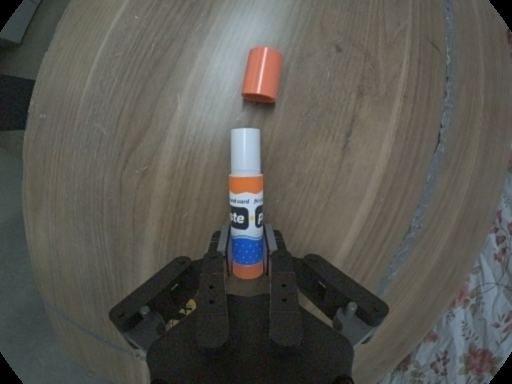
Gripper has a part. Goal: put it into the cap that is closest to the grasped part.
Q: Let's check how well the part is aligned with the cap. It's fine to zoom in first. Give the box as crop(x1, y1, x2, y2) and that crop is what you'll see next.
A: crop(140, 40, 350, 250)
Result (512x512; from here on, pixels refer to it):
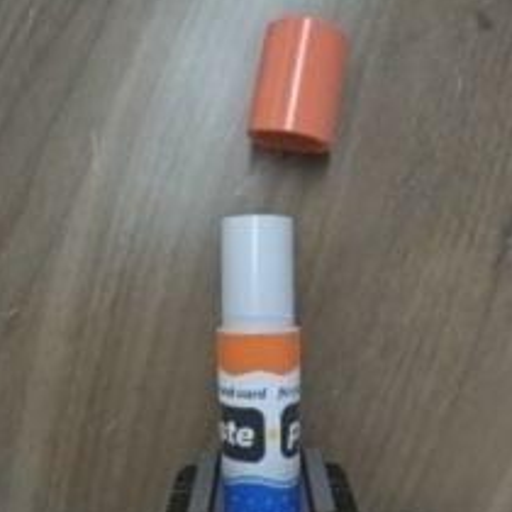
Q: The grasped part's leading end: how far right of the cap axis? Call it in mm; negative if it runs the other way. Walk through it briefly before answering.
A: Leading end at (256, 219), cap at (288, 141)
Gap along the axis ≈ 24.5 mm
Pushed straight in, it lands at (270, 138)
Its miss has a component of 18.2 px left
Scale that way ≈ 3.46 px/mm
Offset = 18.2 / 3.46 = 5.3 mm
Answer: -5.3
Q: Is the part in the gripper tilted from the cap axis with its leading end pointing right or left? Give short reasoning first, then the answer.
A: Leading end at (256, 219)
50 mm back along its center line: (259, 390)
If it were straight, that would be at (231, 386)
The difference has a component of 27.8 px right
At about 3.35 px/mm, that's 27.8 / 3.35 = 8.3 mm
Its tail end leans asin(8.3 / 50) = 10° that way, so its leading end points left
Answer: Left
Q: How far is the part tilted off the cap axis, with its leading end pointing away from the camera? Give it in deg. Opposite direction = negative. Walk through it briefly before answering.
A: If it were straight, the part would be seen about 87° from end-on
It's seen about 83° from end-on
Its tail end leans 87 - 83 = 4° toward the camera, so its leading end points away from the camera
Answer: 4
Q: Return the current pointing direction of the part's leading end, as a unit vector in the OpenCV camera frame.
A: [-0.01, -0.99, -0.17]
